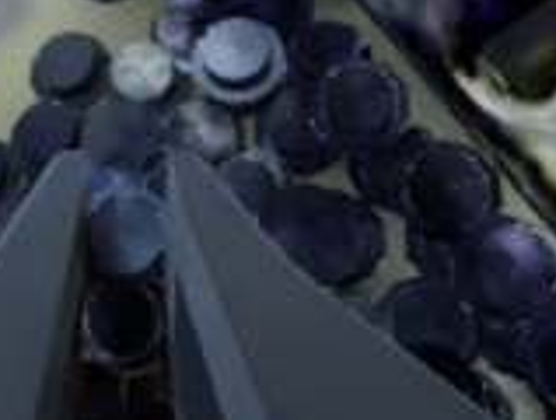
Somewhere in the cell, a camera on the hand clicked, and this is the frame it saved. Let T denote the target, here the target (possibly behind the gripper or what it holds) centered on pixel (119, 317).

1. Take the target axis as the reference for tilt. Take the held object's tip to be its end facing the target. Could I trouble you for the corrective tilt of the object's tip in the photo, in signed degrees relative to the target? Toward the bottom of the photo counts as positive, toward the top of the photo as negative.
+11°
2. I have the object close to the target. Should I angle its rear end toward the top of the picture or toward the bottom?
Top
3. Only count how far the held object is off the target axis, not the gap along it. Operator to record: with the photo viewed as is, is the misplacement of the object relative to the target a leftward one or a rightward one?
Rightward
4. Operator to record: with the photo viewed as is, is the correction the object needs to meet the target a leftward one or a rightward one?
Leftward
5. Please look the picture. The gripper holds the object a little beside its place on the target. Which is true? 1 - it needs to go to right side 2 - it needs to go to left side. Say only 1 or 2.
2
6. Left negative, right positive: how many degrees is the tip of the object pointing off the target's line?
-13°
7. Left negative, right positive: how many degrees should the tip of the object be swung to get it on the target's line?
13°
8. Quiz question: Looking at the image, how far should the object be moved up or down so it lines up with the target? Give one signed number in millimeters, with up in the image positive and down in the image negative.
-8.8 mm
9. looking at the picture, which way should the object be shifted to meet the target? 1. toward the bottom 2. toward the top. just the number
1
